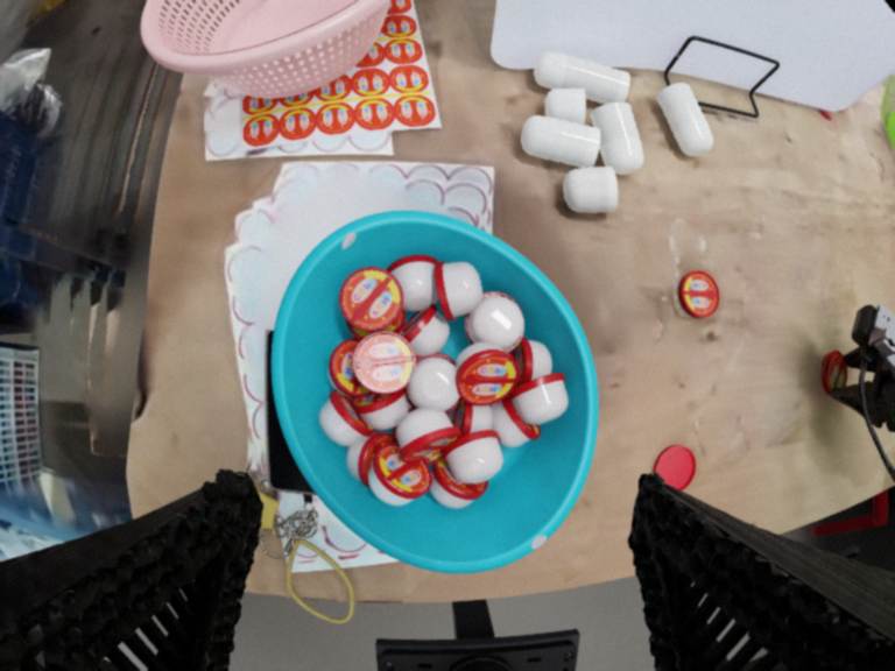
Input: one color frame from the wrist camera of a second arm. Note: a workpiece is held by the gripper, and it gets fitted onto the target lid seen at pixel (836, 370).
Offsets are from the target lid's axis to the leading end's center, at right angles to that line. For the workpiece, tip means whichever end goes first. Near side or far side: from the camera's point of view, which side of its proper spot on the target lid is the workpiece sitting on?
Near side
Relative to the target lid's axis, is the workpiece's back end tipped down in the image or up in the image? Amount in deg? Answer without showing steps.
down, 5°
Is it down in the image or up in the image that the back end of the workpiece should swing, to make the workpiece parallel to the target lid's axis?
up
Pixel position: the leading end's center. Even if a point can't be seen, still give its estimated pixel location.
(836, 376)
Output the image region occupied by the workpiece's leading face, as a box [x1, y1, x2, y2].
[826, 355, 845, 396]
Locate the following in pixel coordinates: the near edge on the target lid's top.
(825, 370)
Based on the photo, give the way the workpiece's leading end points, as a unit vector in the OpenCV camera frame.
[-0.14, 0.02, 0.99]
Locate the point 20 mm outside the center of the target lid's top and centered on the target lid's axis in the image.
(847, 369)
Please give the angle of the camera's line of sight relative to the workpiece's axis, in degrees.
59°
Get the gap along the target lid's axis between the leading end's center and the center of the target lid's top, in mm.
6.9 mm
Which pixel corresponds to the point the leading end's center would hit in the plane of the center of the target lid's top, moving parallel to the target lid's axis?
(832, 376)
